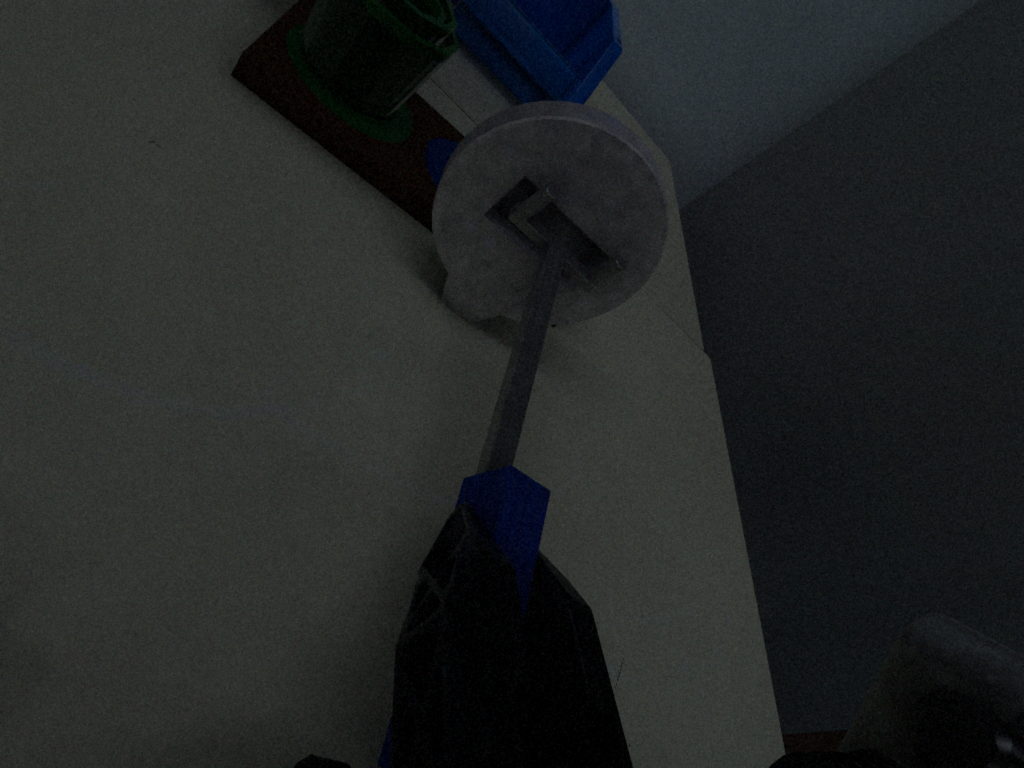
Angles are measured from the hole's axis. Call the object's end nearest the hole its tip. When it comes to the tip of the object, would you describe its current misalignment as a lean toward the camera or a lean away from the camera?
Toward

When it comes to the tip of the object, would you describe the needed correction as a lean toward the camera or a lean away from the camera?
Away

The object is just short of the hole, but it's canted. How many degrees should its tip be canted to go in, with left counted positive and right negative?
+8°

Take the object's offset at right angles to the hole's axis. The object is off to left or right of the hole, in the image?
Right

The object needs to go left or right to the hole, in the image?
Left

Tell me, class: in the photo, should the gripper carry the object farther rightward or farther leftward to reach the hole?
It should carry it farther leftward.

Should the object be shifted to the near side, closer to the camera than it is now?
No

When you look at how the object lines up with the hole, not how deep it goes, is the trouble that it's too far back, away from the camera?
No
